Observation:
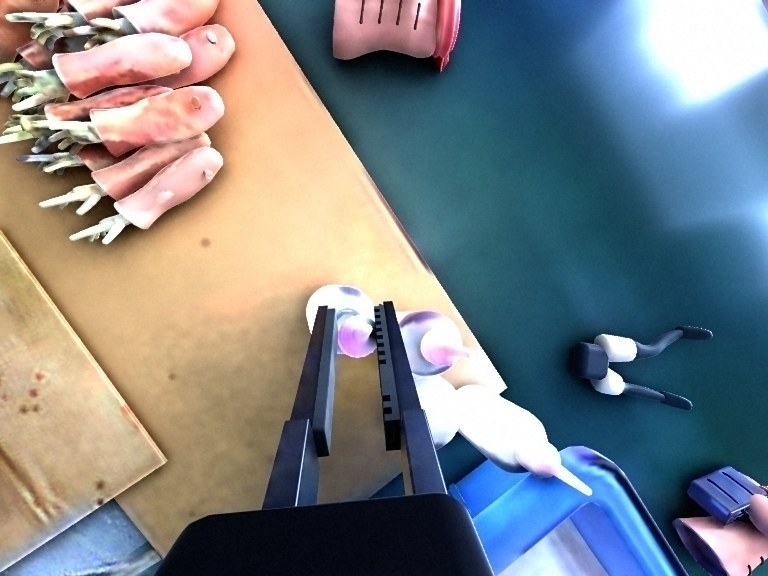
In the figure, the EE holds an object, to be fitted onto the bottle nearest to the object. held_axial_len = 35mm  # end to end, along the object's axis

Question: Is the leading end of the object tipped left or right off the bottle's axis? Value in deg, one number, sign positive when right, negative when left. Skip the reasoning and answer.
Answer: -1
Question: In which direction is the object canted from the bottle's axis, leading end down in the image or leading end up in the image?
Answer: down
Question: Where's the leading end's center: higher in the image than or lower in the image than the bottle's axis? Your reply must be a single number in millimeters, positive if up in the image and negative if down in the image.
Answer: -5
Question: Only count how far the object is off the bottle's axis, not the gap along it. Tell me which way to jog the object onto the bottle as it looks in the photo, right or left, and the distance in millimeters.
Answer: Left, 4 millimeters
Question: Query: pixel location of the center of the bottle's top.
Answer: x=347, y=325
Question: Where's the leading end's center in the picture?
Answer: x=356, y=337
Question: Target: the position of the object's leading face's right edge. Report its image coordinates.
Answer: x=376, y=337
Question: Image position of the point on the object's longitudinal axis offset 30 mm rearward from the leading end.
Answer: x=364, y=329
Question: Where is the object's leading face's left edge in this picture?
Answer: x=336, y=337
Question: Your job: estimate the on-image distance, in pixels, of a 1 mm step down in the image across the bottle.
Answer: 2.3
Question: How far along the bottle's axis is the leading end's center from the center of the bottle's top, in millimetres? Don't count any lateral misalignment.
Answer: Hard to tell when looking along the axis: about 0 to 14 mm. A side view would settle it.
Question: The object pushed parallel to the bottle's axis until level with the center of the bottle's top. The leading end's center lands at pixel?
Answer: x=356, y=335
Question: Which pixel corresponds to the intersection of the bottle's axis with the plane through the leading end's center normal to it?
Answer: x=348, y=326
